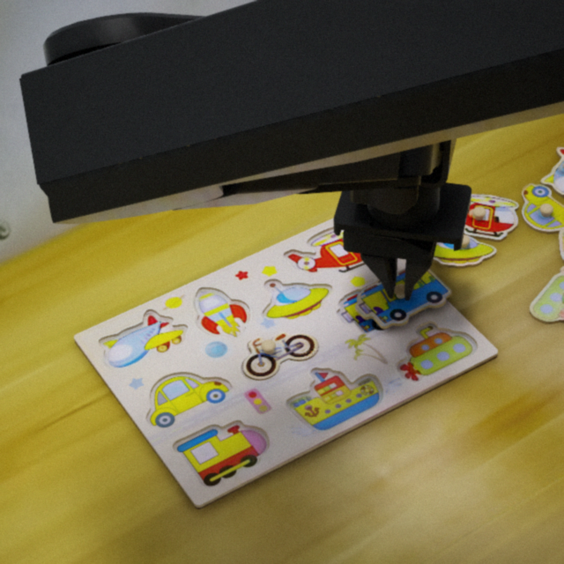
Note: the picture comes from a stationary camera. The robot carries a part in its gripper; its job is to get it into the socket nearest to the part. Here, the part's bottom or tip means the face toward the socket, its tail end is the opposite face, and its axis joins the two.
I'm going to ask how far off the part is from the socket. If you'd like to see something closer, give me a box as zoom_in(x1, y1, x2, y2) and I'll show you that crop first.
zoom_in(280, 210, 540, 470)
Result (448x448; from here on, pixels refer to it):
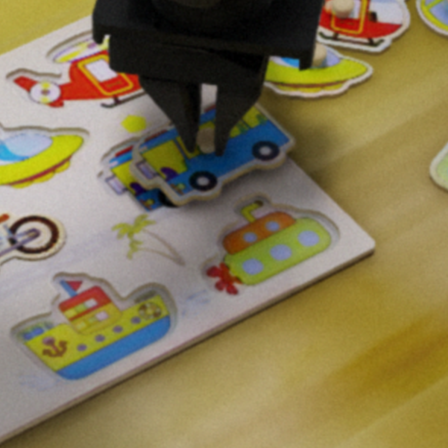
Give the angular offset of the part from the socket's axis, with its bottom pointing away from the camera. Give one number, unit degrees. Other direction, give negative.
0
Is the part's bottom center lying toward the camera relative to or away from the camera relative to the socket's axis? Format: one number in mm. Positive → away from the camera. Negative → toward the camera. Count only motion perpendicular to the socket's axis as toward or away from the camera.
2.4
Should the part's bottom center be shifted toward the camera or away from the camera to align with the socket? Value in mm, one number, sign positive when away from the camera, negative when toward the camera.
-2.4
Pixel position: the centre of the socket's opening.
(177, 160)
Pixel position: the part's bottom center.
(208, 153)
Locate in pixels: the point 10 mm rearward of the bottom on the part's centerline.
(208, 139)
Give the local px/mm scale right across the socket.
2.0
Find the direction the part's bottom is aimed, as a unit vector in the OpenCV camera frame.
[0.05, 0.70, 0.71]
